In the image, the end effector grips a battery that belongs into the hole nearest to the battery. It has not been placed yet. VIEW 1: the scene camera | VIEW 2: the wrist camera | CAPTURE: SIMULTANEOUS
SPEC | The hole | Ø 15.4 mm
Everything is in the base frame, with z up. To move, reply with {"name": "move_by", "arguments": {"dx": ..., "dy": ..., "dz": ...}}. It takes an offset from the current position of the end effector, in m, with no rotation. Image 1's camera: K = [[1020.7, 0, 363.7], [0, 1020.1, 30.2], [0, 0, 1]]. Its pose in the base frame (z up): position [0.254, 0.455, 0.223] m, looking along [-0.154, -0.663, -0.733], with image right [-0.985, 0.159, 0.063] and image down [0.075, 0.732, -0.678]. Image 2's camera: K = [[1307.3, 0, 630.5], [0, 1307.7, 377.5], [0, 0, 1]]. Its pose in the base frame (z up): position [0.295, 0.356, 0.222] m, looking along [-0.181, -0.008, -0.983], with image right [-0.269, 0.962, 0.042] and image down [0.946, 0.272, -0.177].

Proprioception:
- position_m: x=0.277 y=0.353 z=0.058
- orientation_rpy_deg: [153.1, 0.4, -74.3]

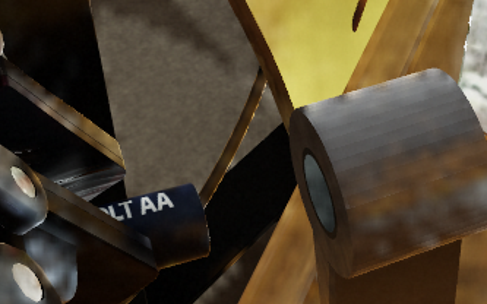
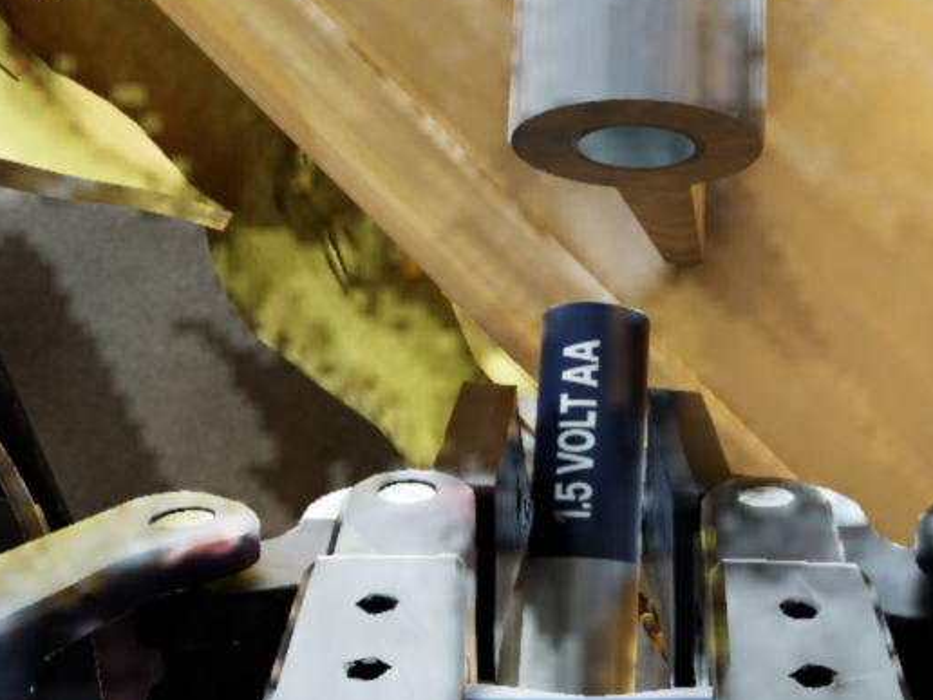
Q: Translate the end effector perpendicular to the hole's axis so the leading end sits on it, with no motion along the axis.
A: {"name": "move_by", "arguments": {"dx": -0.001, "dy": 0.004, "dz": 0.003}}
